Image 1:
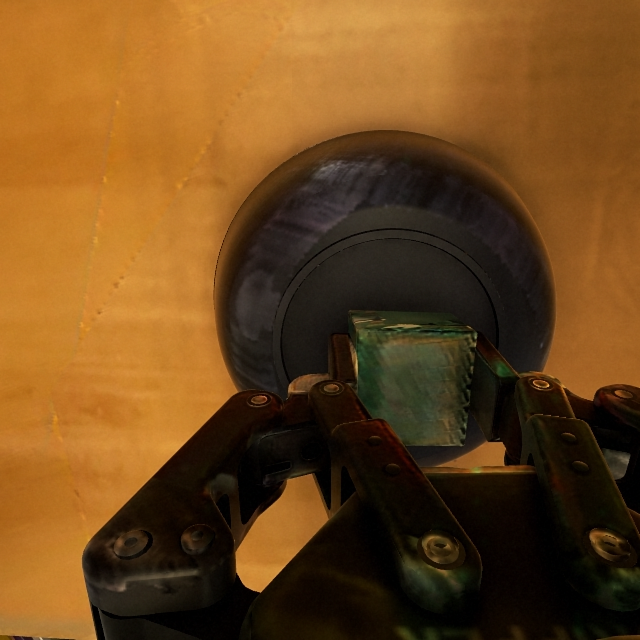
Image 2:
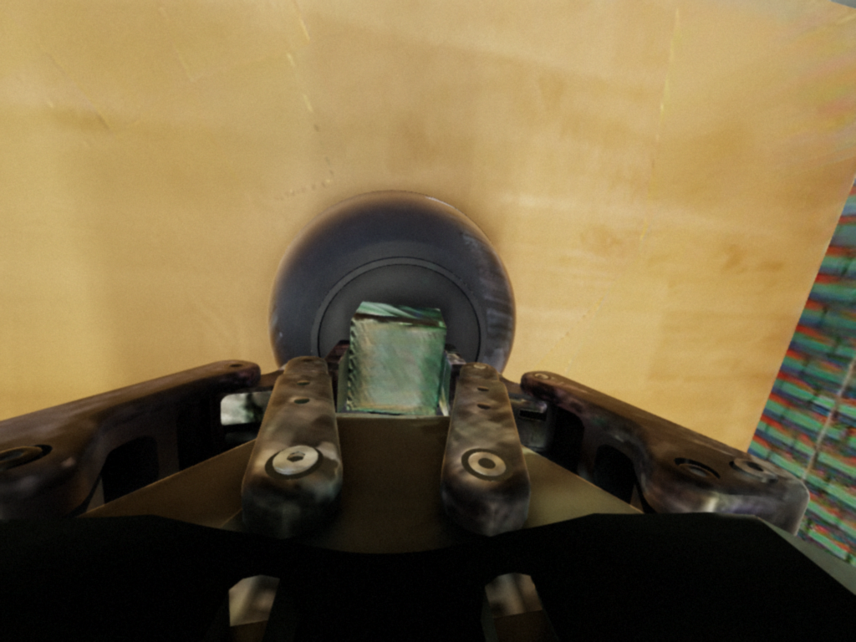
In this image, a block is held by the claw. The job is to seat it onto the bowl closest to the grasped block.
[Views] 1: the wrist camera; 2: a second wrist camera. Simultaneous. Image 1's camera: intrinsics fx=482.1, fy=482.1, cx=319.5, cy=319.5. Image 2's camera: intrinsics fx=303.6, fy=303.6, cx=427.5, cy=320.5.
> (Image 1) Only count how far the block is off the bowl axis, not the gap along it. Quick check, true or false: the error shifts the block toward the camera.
False

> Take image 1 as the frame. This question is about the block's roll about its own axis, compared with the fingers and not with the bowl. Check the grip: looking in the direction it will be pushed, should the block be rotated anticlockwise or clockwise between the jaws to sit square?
It should be rotated anticlockwise between the jaws.

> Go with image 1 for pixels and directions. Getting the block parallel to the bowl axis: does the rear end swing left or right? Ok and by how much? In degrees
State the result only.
Left, 5°

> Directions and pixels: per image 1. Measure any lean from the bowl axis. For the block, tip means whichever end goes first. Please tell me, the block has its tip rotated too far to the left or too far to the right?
Too far to the left.
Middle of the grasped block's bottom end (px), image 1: (396,362)
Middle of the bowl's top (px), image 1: (384,345)
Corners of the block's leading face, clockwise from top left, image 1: (348,309), (451,311), (441,411), (344,410)
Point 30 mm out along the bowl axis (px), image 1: (390,376)
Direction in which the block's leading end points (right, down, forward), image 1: [-0.02, -0.26, 0.97]
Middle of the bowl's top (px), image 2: (404,344)
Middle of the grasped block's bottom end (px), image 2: (398,344)
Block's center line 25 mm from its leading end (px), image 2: (396,365)
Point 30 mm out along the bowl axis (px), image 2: (409,366)
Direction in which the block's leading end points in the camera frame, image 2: [-0.07, -0.27, 0.96]
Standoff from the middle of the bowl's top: 9.9 mm
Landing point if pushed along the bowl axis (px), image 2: (397,338)
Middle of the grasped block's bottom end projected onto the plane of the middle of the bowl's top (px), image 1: (394,352)
